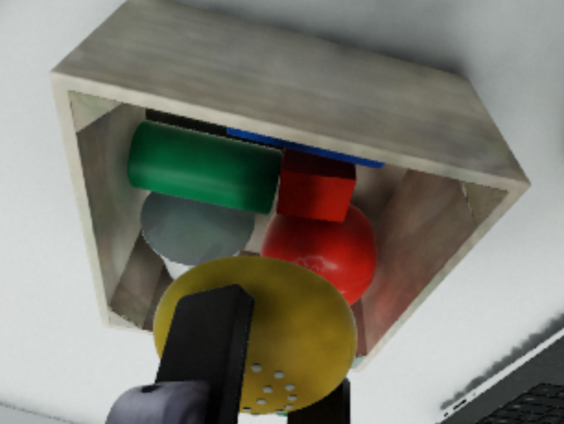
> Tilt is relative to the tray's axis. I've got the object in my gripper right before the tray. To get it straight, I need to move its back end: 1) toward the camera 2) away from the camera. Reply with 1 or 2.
2
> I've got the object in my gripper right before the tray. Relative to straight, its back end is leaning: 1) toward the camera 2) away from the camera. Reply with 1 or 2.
1
